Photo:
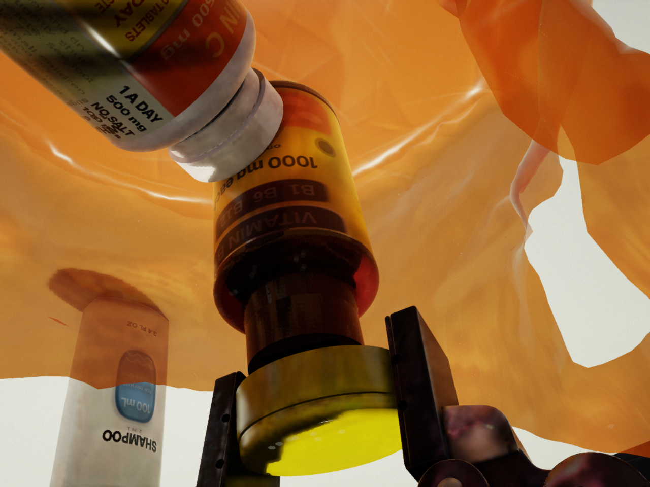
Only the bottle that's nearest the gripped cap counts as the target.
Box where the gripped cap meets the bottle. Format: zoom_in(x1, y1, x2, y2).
zoom_in(80, 107, 460, 487)
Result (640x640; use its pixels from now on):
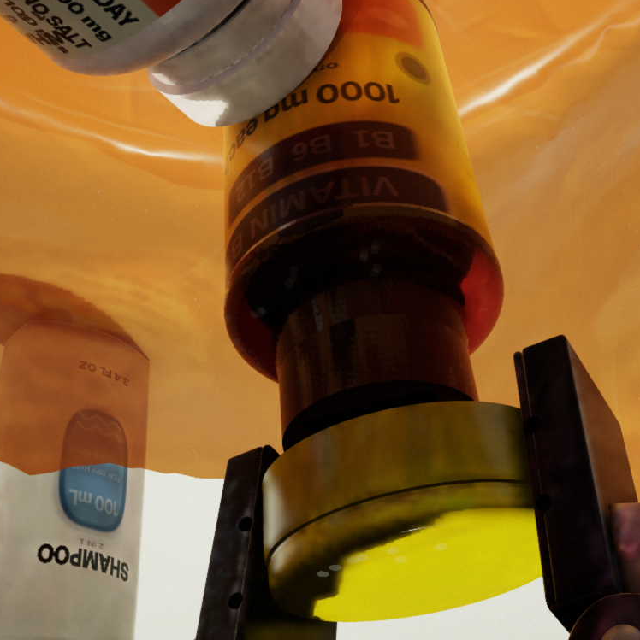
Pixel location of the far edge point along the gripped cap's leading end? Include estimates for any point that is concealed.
[413, 517]
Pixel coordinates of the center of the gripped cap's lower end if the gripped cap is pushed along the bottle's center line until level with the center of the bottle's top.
[395, 376]
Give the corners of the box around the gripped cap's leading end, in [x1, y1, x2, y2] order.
[261, 400, 550, 523]
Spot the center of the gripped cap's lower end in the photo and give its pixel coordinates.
[408, 468]
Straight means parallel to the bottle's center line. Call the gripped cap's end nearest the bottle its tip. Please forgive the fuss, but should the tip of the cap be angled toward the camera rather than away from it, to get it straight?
No
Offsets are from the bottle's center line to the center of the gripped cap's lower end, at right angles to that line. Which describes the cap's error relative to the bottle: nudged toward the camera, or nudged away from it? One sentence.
It's nudged toward the camera.
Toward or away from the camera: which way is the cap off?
Toward the camera
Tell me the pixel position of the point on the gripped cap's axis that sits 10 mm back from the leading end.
[421, 541]
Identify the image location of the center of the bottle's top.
[383, 435]
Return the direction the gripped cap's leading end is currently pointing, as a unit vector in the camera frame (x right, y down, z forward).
[-0.17, -0.79, 0.58]
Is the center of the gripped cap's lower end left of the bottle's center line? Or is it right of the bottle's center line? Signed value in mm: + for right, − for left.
3
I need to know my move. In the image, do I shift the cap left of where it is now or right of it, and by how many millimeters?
Left of it, 3 mm
